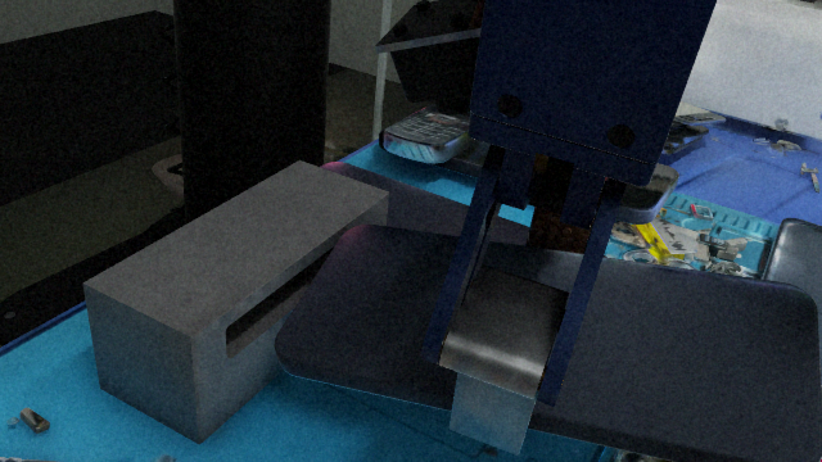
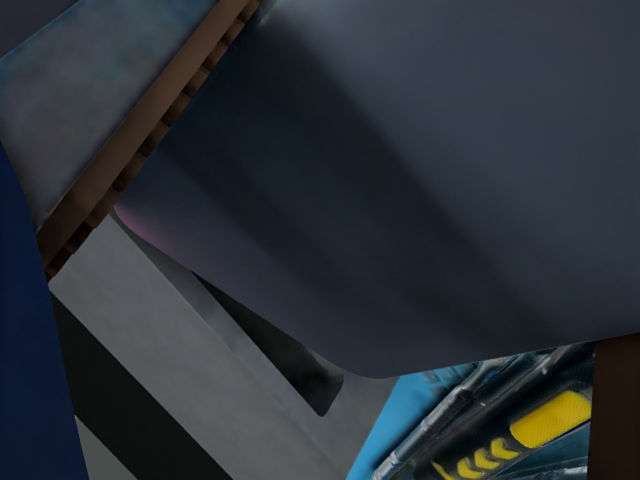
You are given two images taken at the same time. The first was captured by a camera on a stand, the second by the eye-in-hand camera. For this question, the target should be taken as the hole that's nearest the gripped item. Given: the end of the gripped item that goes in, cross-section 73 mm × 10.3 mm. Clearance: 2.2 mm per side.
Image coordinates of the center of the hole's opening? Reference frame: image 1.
[296, 290]
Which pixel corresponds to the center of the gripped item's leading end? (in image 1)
[312, 290]
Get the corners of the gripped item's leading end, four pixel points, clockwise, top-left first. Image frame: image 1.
[345, 227], [349, 246], [276, 362], [269, 342]
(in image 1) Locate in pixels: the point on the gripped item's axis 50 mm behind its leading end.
[440, 313]
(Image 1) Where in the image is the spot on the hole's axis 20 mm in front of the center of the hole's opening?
[340, 310]
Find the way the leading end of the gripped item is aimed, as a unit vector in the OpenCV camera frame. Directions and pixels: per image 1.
[-0.93, -0.13, 0.34]
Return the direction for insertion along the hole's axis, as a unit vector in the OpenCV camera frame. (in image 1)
[-0.87, -0.32, 0.38]
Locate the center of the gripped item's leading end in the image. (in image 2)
[249, 286]
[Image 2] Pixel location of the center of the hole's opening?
[239, 286]
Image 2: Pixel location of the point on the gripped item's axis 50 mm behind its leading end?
[365, 225]
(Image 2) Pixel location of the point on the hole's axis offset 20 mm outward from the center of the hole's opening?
[291, 267]
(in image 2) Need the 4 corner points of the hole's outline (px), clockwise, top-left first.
[109, 179], [151, 144], [348, 376], [322, 420]
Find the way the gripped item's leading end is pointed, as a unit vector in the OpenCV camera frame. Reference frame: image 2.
[-0.48, 0.27, 0.83]
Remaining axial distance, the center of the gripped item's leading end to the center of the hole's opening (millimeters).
7.1 mm
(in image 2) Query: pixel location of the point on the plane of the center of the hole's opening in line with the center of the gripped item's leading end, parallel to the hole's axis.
[231, 293]
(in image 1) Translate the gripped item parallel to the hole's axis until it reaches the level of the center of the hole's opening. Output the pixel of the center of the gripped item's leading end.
[297, 283]
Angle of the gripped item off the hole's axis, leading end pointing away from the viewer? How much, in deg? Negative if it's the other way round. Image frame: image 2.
11
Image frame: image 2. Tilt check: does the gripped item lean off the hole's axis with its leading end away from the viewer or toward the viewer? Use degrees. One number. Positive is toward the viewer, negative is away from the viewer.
-11
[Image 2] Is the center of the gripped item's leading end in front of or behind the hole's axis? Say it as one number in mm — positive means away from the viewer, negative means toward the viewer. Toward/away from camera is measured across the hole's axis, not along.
-2.9
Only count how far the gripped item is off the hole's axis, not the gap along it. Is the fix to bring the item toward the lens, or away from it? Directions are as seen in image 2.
Away from the lens, 2.9 mm.
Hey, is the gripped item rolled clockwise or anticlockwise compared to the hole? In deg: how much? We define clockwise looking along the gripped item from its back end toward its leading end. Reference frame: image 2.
Anticlockwise, 12 degrees
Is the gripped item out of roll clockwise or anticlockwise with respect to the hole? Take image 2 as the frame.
Anticlockwise
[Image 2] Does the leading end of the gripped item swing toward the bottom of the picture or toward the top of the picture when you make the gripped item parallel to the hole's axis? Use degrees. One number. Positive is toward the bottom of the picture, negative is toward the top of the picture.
-4
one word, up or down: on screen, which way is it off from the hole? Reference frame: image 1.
up
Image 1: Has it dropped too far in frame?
No
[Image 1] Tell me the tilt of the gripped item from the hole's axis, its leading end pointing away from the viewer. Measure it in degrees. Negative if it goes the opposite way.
0
